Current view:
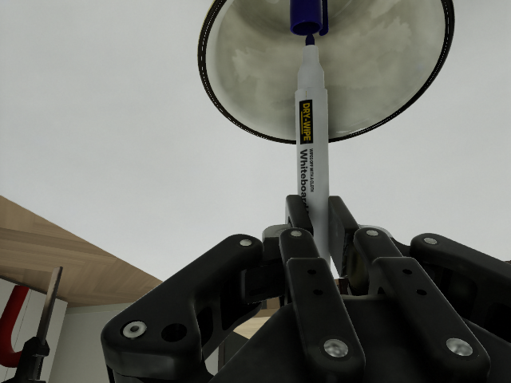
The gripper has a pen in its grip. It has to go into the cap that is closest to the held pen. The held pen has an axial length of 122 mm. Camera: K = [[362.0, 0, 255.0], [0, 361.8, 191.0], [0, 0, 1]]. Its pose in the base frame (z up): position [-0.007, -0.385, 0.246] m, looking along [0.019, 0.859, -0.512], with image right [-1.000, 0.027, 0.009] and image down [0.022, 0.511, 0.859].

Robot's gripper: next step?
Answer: Move the pen 2 mm to the far side. Then push it straight in.
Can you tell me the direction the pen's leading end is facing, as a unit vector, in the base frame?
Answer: [0.00, -0.49, -0.87]
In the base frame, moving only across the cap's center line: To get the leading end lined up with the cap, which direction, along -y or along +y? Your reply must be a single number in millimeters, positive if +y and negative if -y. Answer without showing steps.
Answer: 2
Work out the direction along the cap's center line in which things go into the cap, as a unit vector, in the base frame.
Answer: [0.00, -0.49, -0.87]
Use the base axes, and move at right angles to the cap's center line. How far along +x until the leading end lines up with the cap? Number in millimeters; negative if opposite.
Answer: 1
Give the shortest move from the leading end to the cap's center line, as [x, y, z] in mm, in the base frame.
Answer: [1.3, 2.2, -1.2]
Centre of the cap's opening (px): (306, 28)
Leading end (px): (309, 32)
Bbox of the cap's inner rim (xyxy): [292, 21, 320, 34]
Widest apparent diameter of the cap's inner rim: 28 px
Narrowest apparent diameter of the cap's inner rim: 13 px
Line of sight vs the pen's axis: 65.0°
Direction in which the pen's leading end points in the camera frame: [-0.02, -1.00, 0.03]
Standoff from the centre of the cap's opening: 3 mm
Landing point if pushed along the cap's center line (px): (309, 25)
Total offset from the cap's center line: 3 mm
